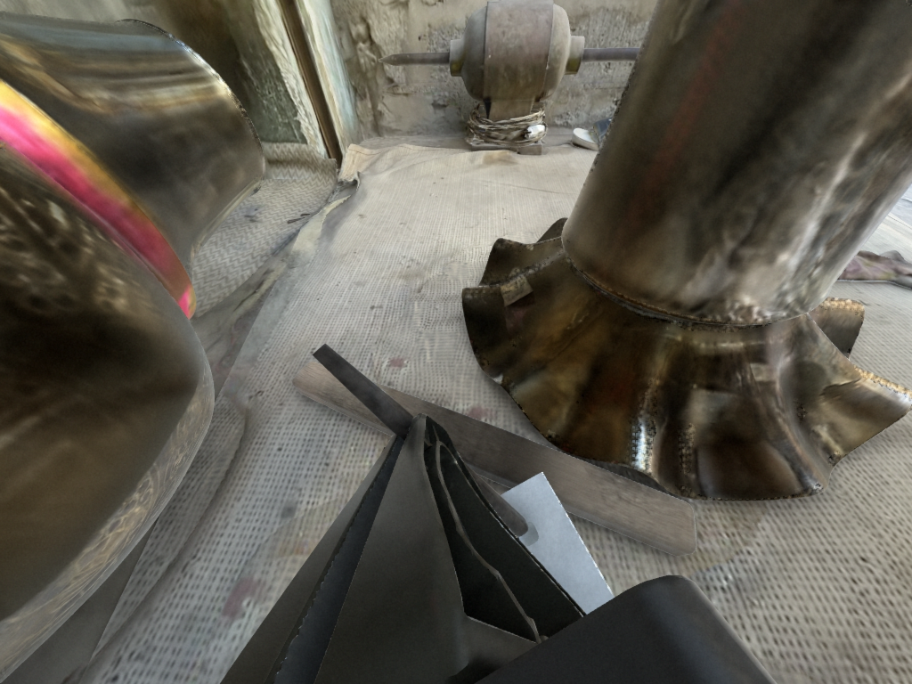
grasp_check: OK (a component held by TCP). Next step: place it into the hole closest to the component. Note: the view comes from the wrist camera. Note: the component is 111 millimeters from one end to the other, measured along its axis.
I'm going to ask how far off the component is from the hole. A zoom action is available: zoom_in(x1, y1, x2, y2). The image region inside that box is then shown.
zoom_in(470, 490, 570, 590)
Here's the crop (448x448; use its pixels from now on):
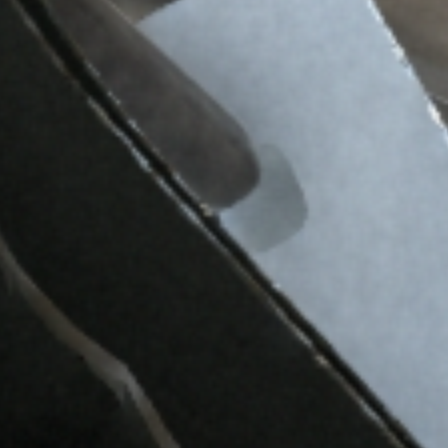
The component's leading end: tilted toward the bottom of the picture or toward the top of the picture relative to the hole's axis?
Down
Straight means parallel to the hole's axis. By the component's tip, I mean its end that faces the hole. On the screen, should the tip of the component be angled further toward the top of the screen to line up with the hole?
Yes
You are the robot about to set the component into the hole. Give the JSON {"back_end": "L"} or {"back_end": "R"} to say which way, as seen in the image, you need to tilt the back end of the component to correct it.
{"back_end": "R"}
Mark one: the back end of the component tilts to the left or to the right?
left
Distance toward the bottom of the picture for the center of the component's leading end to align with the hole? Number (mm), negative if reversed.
1.4
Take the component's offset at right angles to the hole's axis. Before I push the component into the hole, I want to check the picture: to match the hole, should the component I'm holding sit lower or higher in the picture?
lower
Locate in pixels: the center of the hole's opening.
(258, 198)
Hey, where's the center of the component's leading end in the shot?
(230, 170)
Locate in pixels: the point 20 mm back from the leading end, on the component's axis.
(111, 66)
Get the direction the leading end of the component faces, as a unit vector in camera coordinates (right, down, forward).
[0.62, 0.70, 0.35]
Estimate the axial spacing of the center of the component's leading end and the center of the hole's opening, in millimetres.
3.7 mm
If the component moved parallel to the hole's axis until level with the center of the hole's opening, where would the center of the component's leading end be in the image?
(242, 184)
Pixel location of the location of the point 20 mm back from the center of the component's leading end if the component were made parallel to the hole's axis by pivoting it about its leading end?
(157, 85)
